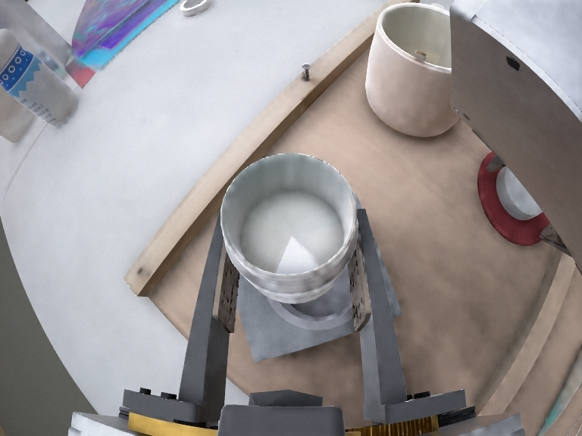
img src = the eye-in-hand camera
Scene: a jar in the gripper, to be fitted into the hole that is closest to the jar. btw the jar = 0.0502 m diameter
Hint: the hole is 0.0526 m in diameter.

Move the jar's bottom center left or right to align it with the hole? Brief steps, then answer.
Bottom at [294, 252], hole at [317, 273]
Gap along the axis ≈ 18.6 mm
Pushed straight in, it lands at [298, 257]
Its miss has a component of 19.0 px left
Scale that way ≈ 1.81 px/mm
Offset = 19.0 / 1.81 = 10.5 mm
Answer: Right
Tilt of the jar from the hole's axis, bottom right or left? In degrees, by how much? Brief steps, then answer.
Bottom at [294, 252]
50 mm back along its center line: [287, 209]
If it were straight, that would be at [274, 229]
The difference has a component of 12.8 px right
At about 3.08 px/mm, that's 12.8 / 3.08 = 4.2 mm
Its top leans asin(4.2 / 50) = 5° that way, so its bottom points left
Answer: Left, 5°
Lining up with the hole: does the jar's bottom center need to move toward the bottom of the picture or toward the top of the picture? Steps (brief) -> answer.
Bottom at [294, 252], hole at [317, 273]
Gap along the axis ≈ 18.6 mm
Pushed straight in, it lands at [298, 257]
Its miss has a component of 16.0 px toward the top of the picture
Scale that way ≈ 1.8 px/mm
Offset = 16.0 / 1.8 = 8.9 mm
Answer: Down
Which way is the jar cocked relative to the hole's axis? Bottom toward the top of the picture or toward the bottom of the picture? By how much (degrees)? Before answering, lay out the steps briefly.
Bottom at [294, 252]
50 mm back along its center line: [287, 209]
If it were straight, that would be at [274, 229]
The difference has a component of 20.5 px toward the top of the picture
At about 3.01 px/mm, that's 20.5 / 3.01 = 6.8 mm
Its top leans asin(6.8 / 50) = 8° that way, so its bottom points toward the bottom of the picture
Answer: Down, 8°
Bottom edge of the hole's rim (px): [317, 321]
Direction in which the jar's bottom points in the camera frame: [0.05, 0.40, 0.92]
